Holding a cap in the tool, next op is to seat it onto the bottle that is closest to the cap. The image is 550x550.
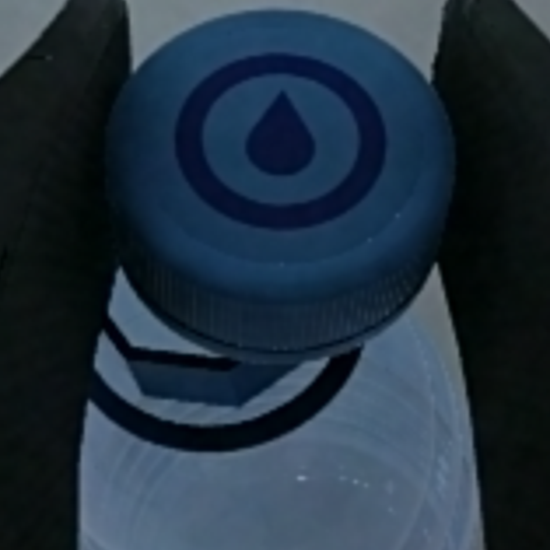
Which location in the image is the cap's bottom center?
(276,214)

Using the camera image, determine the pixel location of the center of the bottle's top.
(196,253)

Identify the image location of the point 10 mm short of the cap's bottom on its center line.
(279,158)

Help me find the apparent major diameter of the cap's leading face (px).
329 px

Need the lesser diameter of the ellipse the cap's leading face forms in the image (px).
282 px

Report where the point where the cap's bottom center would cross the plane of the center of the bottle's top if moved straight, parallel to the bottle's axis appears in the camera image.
(278,230)

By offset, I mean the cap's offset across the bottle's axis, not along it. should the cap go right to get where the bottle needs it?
no

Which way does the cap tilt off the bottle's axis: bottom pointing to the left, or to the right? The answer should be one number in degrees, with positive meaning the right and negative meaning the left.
-6

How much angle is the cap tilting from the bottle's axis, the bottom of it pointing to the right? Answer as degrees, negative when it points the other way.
-6

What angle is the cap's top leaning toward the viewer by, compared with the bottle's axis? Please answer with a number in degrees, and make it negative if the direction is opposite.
2
